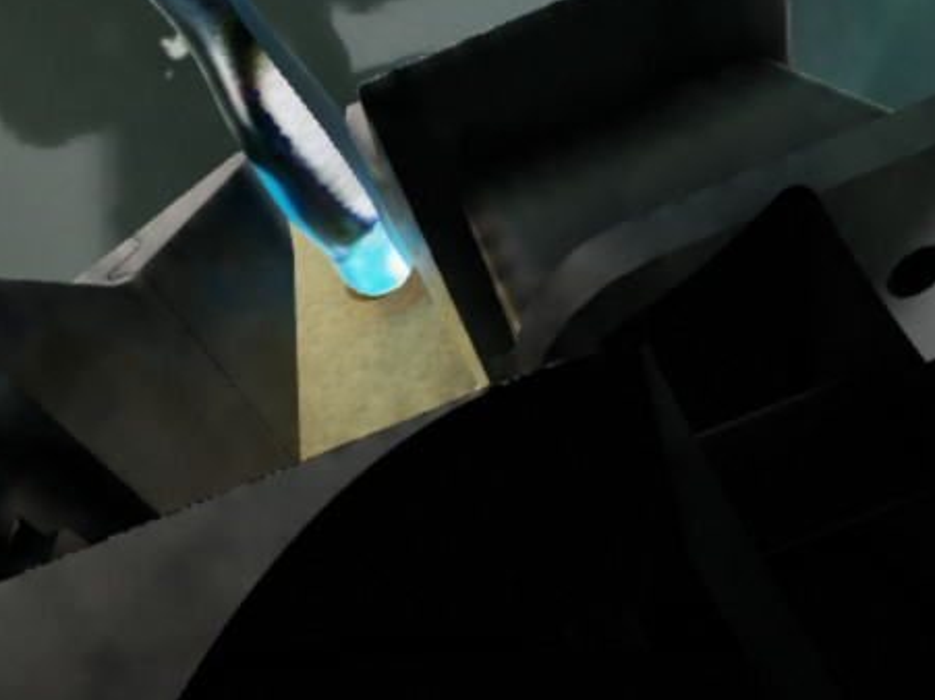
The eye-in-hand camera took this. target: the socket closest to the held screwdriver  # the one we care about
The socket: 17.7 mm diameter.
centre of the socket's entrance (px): (378,275)
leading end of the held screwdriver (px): (383,269)
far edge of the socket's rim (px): (370,258)
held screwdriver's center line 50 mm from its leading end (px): (281,114)
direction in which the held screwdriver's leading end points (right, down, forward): [0.28, 0.56, 0.78]
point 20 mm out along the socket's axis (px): (344,209)
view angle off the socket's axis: 57°
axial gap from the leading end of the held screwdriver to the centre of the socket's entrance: 6 mm
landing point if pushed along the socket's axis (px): (394,290)
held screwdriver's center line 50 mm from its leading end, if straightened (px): (279,65)
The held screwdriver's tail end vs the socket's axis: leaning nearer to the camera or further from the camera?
nearer
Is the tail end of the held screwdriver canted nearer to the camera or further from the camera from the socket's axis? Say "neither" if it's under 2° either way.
nearer
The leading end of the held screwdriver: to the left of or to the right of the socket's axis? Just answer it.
right
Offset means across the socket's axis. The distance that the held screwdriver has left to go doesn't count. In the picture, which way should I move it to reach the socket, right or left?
left
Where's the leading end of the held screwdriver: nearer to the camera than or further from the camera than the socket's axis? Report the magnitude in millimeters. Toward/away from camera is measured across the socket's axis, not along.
nearer, 9 mm
